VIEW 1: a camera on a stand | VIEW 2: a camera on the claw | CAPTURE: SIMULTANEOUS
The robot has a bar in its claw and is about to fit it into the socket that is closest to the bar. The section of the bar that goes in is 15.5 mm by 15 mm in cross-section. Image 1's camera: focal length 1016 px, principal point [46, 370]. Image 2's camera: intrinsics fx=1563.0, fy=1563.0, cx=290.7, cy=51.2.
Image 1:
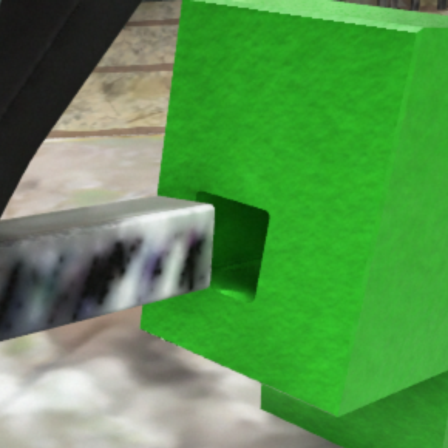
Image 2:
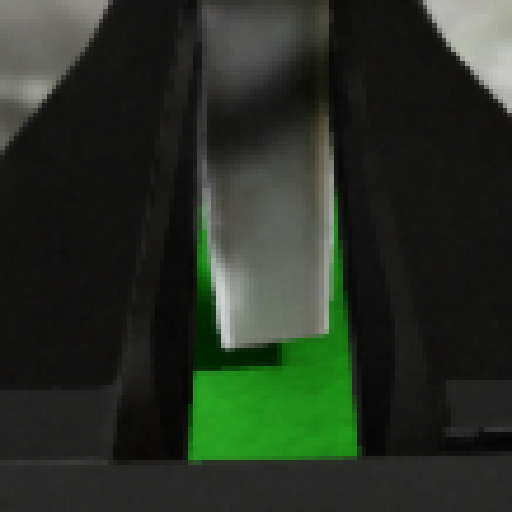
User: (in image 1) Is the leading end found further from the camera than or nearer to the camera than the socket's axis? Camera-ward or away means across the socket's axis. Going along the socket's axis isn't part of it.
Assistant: further

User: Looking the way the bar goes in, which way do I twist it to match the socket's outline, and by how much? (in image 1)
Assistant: Clockwise, 6.6°

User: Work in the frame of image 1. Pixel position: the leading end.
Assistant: [184, 240]

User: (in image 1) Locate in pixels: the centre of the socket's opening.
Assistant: [225, 246]

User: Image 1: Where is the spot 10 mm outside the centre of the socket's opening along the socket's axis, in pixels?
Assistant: [189, 254]

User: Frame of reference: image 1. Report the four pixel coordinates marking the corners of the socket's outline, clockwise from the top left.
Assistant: [196, 189], [270, 211], [254, 305], [183, 278]

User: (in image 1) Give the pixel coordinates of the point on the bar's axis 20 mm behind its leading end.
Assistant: [107, 257]

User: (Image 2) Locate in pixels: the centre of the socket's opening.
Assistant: [227, 313]

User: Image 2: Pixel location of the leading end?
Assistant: [267, 296]

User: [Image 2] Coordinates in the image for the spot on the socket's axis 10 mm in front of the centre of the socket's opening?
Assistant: [224, 278]

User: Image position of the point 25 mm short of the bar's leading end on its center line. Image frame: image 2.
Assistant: [263, 198]

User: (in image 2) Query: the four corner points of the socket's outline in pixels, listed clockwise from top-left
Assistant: [167, 263], [283, 257], [290, 366], [168, 373]

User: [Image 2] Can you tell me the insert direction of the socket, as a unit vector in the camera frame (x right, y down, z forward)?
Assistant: [0.01, 0.61, 0.79]

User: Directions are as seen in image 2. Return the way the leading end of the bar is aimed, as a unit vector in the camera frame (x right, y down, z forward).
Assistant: [0.01, 0.62, 0.79]

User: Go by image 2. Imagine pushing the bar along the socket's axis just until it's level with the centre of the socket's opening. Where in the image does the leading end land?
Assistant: [268, 312]

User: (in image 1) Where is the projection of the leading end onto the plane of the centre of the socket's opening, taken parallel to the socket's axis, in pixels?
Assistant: [201, 237]
